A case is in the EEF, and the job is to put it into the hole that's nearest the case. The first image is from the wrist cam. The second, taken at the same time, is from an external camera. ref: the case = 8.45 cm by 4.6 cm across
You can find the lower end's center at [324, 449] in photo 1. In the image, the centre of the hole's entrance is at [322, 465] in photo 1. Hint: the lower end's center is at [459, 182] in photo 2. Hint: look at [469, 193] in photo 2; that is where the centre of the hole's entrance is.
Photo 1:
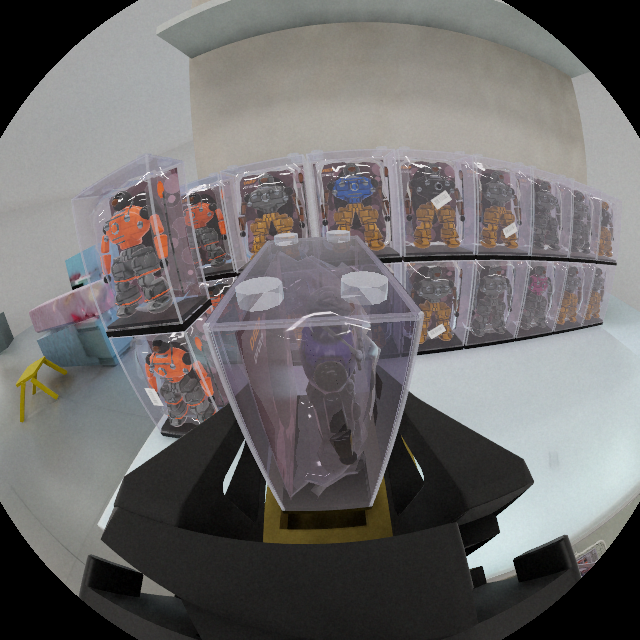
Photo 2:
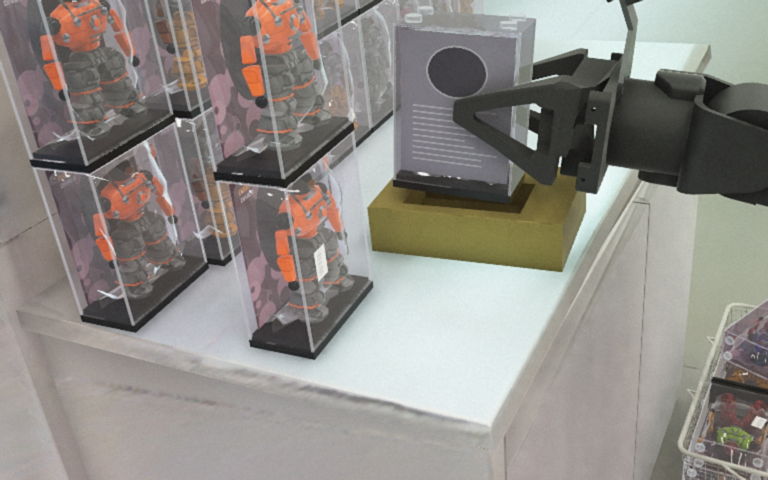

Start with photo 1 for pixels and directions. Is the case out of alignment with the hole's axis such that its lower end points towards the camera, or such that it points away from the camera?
Away
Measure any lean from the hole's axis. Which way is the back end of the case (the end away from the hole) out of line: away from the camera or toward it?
Toward it
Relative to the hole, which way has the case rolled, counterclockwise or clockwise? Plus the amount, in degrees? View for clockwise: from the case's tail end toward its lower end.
Counterclockwise, 1 degree
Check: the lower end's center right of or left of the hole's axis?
Right
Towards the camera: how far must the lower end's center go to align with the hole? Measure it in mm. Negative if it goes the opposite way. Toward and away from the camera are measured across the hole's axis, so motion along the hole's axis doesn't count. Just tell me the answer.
+7
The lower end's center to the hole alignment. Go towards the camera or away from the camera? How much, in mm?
Towards, 7 mm
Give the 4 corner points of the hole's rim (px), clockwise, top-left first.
[289, 419], [353, 413], [369, 525], [279, 529]
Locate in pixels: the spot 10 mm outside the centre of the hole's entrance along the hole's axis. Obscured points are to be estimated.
[320, 457]
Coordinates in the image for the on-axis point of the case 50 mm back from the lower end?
[320, 395]
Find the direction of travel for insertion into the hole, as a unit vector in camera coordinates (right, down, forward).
[0.11, 0.90, 0.43]
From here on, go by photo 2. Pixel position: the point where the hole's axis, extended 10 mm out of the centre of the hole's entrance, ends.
[468, 181]
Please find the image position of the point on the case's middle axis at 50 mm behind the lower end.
[461, 116]
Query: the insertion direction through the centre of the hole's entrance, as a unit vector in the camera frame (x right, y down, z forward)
[0.10, 0.87, 0.48]
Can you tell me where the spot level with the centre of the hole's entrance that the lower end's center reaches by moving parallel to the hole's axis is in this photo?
[460, 191]
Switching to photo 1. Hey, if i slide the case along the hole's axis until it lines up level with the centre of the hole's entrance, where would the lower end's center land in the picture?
[325, 455]
